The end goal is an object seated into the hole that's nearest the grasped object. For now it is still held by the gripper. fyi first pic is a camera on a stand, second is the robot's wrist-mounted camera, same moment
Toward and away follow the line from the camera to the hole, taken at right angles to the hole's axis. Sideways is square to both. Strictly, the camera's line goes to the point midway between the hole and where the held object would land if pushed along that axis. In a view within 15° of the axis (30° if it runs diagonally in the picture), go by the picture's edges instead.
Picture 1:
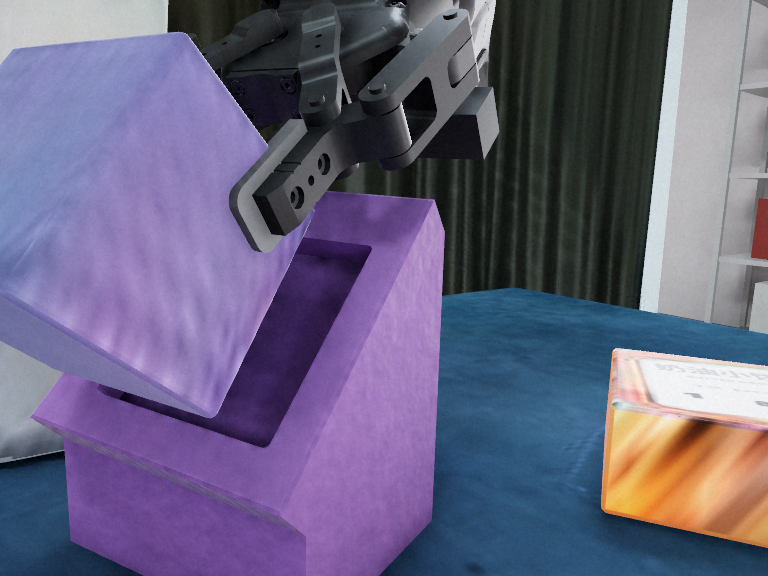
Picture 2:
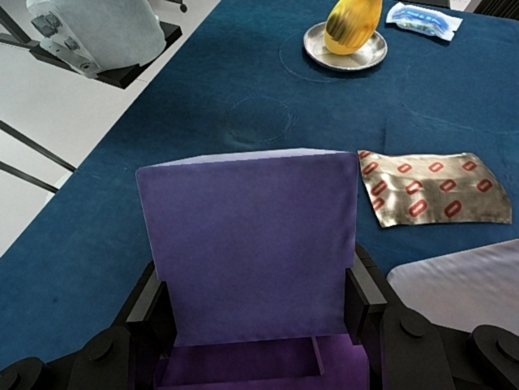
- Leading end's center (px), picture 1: (187, 292)
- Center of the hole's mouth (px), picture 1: (235, 318)
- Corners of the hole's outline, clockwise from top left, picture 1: (213, 225), (373, 246), (267, 449), (94, 391)
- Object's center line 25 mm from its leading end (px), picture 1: (136, 249)
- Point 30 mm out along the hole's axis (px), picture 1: (188, 260)
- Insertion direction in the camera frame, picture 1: [0.29, 0.61, 0.74]
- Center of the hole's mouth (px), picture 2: (241, 301)
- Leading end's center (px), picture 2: (259, 281)
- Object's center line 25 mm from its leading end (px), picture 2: (256, 240)
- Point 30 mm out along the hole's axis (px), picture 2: (235, 259)
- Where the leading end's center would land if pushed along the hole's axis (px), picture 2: (261, 298)
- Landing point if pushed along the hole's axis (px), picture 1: (208, 315)

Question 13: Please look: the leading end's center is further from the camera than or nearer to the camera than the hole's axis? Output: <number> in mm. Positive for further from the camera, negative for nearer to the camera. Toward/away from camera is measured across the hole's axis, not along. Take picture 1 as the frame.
9.7

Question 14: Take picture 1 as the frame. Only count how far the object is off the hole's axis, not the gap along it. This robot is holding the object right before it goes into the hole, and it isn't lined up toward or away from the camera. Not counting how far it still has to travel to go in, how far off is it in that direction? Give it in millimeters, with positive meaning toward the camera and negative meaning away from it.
-9.7 mm

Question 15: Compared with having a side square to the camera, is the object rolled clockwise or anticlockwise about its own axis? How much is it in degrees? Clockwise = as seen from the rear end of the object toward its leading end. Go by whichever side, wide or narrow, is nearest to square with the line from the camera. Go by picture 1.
21° anticlockwise

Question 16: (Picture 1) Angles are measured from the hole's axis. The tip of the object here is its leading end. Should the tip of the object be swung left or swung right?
It should be swung left.

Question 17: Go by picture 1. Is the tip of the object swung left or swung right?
It's swung right.

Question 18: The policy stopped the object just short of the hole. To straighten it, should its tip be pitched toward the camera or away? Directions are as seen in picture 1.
Its tip should be pitched toward the camera.

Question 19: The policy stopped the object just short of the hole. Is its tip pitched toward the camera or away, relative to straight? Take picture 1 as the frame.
Its tip is pitched away from the camera.
